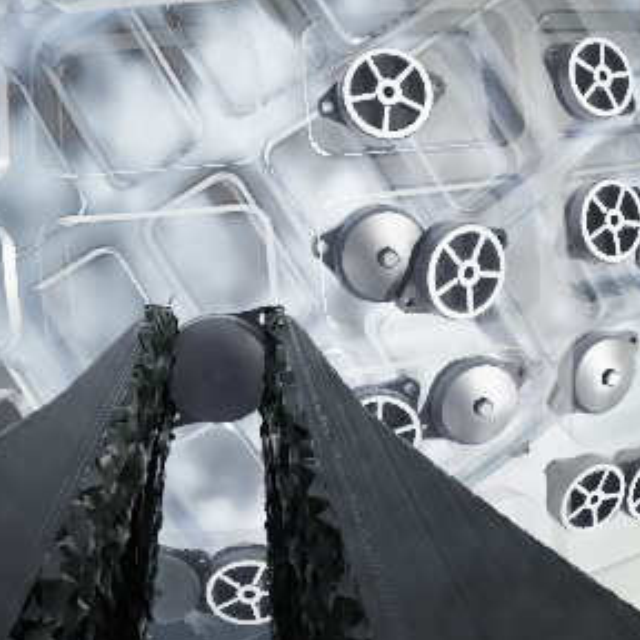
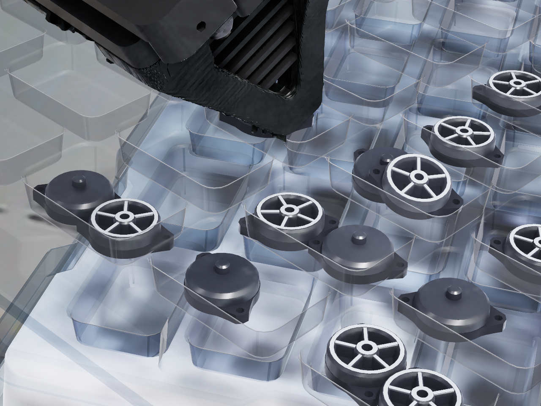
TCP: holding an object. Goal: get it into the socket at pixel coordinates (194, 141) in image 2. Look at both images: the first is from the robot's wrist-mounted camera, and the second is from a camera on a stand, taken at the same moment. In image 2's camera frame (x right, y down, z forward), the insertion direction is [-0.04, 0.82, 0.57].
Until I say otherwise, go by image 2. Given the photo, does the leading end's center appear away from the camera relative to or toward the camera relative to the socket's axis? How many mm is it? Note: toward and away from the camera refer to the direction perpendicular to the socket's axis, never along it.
away, 7 mm
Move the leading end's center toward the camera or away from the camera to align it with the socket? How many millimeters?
toward, 7 mm
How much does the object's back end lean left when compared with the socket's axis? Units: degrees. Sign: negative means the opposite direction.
-2
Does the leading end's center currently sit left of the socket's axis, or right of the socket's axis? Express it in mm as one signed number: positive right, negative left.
20
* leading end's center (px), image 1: (218, 365)
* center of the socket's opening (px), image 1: (179, 460)
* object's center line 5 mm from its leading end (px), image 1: (218, 371)
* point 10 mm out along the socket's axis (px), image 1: (174, 482)
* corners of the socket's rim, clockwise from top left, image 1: (57, 396), (288, 383), (299, 511), (79, 523)
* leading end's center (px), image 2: (265, 120)
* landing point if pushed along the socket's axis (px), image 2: (265, 130)
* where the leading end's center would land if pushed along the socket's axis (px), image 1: (219, 360)
